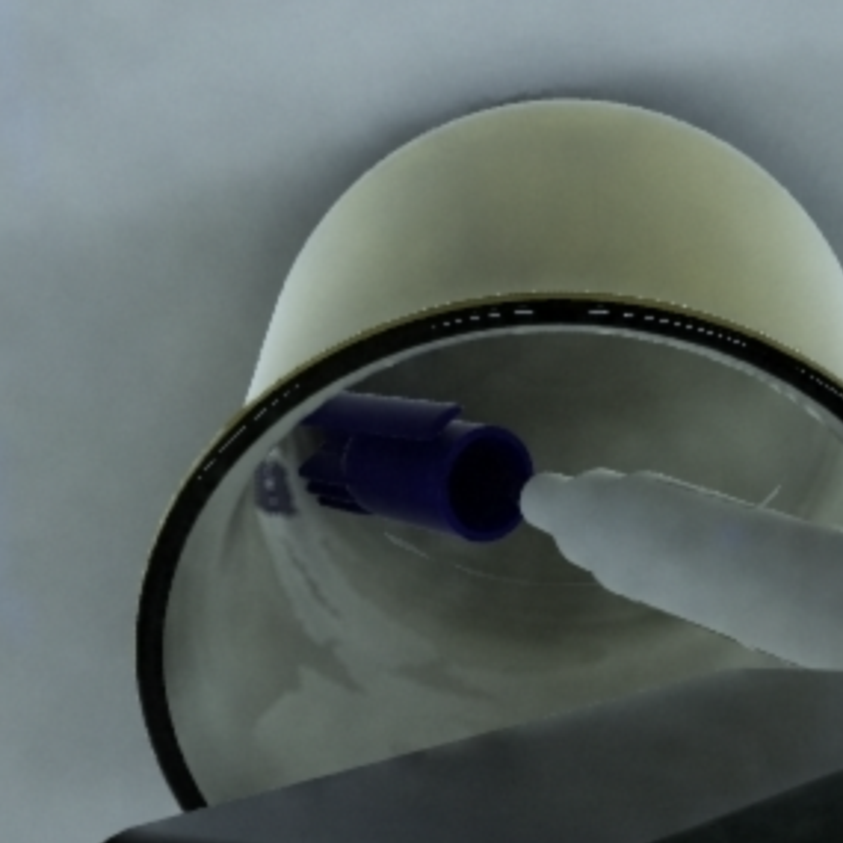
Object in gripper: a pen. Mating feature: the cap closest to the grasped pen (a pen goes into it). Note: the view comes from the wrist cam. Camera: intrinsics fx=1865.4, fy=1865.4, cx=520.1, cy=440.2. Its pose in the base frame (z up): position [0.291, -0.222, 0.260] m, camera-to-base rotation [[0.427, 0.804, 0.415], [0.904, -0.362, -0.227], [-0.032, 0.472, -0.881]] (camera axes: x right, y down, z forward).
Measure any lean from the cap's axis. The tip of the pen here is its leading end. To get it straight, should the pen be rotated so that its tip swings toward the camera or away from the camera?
Toward the camera
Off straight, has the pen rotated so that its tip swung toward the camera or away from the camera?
Away from the camera
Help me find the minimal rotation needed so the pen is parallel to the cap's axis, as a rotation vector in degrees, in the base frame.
[-7, 0, 0]
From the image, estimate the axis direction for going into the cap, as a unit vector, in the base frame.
[0.00, -0.69, -0.73]
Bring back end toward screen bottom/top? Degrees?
Toward screen top, 5°
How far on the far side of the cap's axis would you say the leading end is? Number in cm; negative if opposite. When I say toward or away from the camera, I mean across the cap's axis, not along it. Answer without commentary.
0.02
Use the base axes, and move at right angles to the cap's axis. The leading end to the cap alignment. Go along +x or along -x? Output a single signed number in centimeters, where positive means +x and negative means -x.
-0.01
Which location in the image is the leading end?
(513, 488)
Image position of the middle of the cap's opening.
(488, 484)
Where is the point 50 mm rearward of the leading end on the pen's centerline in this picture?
(749, 574)
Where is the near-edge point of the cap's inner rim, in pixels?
(448, 476)
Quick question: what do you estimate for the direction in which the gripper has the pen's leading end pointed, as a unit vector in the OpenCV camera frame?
[-0.52, -0.17, 0.84]
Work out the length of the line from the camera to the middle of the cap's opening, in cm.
25.0 cm
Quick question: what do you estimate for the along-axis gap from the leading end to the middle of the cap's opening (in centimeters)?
0.54 cm
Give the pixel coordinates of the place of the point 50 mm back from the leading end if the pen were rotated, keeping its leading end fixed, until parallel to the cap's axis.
(783, 540)
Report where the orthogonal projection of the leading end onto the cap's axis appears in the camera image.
(512, 489)
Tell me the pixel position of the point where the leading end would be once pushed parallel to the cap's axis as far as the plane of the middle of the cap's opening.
(489, 484)
